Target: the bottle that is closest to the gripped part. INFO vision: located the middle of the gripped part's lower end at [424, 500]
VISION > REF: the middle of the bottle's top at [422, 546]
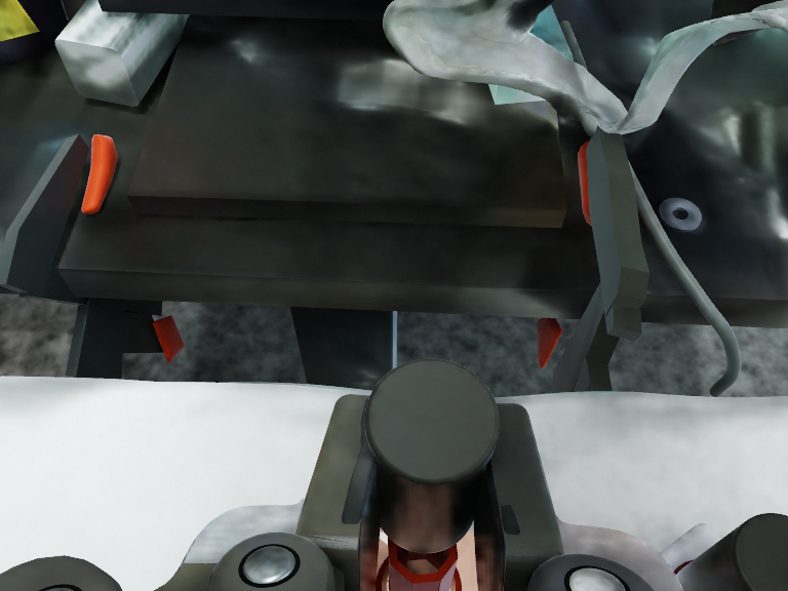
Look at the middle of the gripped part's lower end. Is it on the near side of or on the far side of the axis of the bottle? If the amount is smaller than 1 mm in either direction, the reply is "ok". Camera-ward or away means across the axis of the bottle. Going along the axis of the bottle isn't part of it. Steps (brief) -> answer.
Lower end at [424, 500], bottle at [422, 546]
Gap along the axis ≈ 11.8 mm
Pushed straight on, it lands at [422, 522]
Its miss has a component of 24.2 px to the far side
Scale that way ≈ 5.74 px/mm
Offset = 24.2 / 5.74 = 4.2 mm
=> far side

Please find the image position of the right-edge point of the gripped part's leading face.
[476, 506]

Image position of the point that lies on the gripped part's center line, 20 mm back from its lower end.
[428, 458]

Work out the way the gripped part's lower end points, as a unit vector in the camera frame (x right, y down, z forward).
[0.01, 0.54, 0.84]

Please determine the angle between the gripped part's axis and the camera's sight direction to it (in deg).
17

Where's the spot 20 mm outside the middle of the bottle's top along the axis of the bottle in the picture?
[426, 511]

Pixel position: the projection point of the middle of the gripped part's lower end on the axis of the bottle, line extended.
[424, 526]

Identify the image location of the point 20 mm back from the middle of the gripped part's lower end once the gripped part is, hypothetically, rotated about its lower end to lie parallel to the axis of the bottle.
[428, 455]
